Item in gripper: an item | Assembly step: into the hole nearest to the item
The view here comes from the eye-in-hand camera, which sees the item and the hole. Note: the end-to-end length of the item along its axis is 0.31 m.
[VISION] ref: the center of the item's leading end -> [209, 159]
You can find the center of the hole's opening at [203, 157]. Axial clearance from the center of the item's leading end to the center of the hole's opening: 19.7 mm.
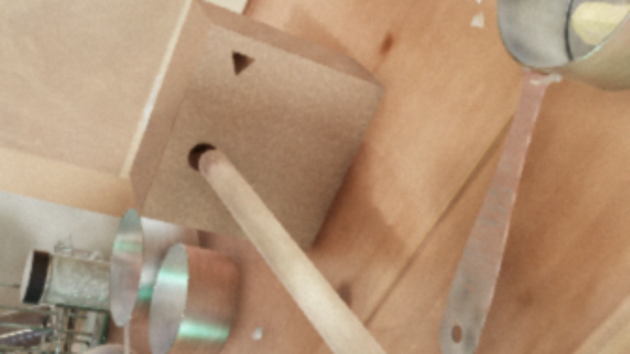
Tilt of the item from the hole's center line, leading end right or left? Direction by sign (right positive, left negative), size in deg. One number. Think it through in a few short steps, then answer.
Leading end at [209, 159]
50 mm back along its center line: [258, 224]
If it were straight, that would be at [235, 220]
The difference has a component of 19.9 px right
At about 2.84 px/mm, that's 19.9 / 2.84 = 7.0 mm
Its tail end leans asin(7.0 / 50) = 8° that way, so its leading end points left
=> -8
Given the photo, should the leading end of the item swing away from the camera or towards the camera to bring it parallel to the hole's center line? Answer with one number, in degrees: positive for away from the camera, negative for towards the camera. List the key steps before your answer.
Leading end at [209, 159]
50 mm back along its center line: [258, 224]
If it were straight, that would be at [235, 220]
The difference has a component of 13.7 px away from the camera
At about 2.36 px/mm, that's 13.7 / 2.36 = 5.8 mm
Its tail end leans asin(5.8 / 50) = 7° that way, so its leading end points towards the camera
=> 7
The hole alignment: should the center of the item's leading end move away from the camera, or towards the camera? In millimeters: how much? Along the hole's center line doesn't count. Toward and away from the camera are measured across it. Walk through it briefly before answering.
Leading end at [209, 159], hole at [203, 157]
Gap along the axis ≈ 19.7 mm
Pushed straight in, it lands at [201, 139]
Its miss has a component of 17.3 px towards the camera
Scale that way ≈ 2.1 px/mm
Offset = 17.3 / 2.1 = 8.2 mm
=> Away, 8.2 mm
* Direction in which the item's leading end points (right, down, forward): [-0.50, -0.52, 0.69]
